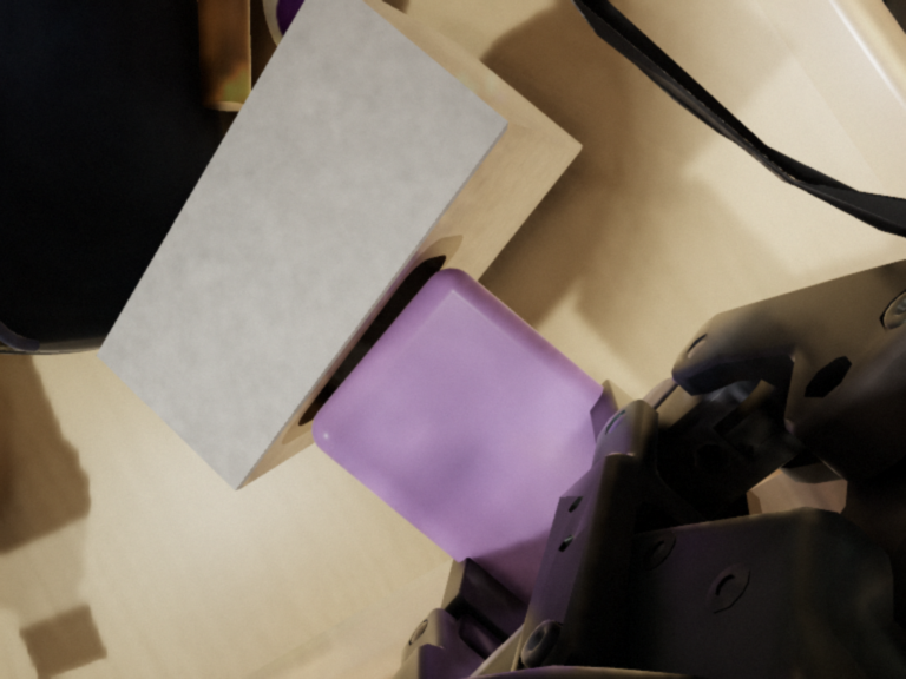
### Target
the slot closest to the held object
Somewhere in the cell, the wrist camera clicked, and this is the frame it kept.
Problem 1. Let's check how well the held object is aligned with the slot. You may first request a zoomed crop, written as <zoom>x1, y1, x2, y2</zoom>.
<zoom>110, 130, 640, 660</zoom>
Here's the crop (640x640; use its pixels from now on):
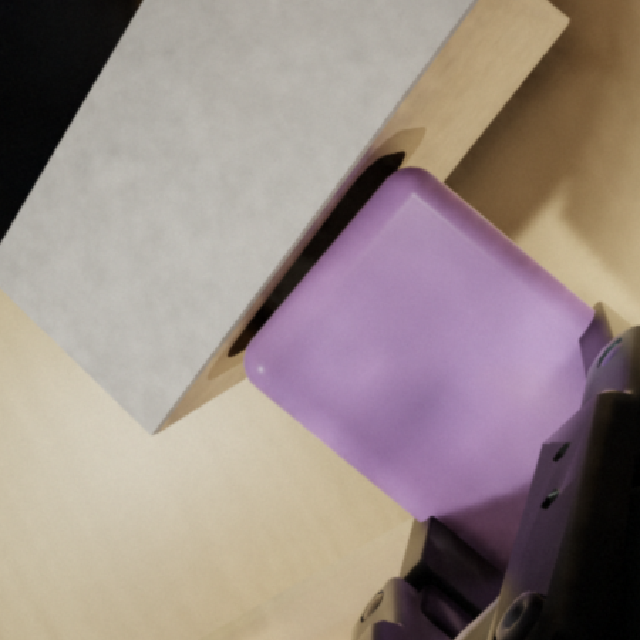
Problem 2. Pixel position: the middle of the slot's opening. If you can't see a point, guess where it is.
[316, 256]
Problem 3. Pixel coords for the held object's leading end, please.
[320, 258]
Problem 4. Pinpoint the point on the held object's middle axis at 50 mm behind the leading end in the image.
[526, 430]
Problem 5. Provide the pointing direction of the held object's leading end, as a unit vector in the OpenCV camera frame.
[-0.77, -0.64, -0.04]
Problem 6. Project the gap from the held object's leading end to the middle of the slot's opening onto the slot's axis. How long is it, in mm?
2.8 mm
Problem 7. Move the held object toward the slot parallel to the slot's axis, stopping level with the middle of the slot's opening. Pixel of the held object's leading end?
[309, 248]
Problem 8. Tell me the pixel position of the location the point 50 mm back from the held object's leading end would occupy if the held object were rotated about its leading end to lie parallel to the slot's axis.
[525, 444]
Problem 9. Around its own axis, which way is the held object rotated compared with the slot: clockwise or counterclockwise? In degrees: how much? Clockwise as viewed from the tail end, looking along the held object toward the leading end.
clockwise, 22°
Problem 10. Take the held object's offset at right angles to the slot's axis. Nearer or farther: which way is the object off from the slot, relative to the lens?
Nearer
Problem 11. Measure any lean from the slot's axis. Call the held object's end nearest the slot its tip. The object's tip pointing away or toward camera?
toward
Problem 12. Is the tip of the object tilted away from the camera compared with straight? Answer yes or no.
no
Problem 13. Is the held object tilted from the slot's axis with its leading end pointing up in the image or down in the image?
down
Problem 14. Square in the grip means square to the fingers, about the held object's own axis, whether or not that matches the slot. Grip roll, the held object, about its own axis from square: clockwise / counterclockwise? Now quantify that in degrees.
clockwise, 13°
